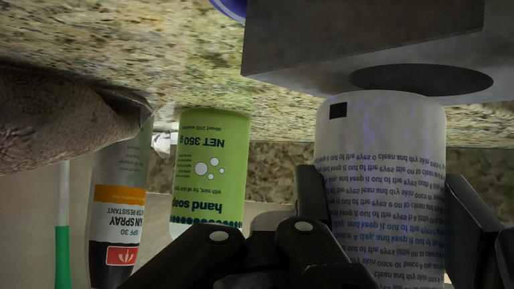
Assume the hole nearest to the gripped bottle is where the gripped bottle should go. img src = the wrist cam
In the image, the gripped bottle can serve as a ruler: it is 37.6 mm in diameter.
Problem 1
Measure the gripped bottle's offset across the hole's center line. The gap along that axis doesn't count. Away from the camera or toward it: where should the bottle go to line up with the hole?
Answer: Toward it

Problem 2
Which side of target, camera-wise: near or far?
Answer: Far.

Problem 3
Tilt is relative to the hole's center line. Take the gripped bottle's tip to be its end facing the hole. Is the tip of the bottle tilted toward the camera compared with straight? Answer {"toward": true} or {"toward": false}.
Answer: {"toward": false}

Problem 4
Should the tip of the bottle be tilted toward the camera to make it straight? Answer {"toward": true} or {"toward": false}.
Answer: {"toward": true}

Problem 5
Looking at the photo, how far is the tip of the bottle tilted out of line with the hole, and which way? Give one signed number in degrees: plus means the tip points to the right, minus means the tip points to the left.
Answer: -2°

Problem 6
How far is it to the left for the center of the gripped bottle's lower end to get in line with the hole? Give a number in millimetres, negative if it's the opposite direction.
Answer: -10.1

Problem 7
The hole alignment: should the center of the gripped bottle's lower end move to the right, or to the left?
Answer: Right

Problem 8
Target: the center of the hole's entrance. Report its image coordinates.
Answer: [418, 81]

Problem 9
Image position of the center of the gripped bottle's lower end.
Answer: [380, 104]

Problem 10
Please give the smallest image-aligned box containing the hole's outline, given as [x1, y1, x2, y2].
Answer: [347, 63, 493, 96]

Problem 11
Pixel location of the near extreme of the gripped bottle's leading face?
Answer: [379, 86]

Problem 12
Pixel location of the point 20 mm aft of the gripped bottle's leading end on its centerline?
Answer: [377, 170]

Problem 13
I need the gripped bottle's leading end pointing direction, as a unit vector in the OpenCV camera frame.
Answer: [0.07, -0.98, 0.19]

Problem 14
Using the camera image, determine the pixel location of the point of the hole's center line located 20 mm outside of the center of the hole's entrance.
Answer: [413, 154]

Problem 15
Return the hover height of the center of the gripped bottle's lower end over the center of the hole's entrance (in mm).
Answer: 4.3

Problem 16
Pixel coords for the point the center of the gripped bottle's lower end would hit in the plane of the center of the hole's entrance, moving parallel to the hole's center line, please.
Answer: [380, 90]

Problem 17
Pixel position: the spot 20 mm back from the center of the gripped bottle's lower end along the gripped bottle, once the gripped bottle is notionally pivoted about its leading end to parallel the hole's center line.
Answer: [375, 171]

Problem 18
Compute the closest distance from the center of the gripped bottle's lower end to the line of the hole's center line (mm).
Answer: 16.3
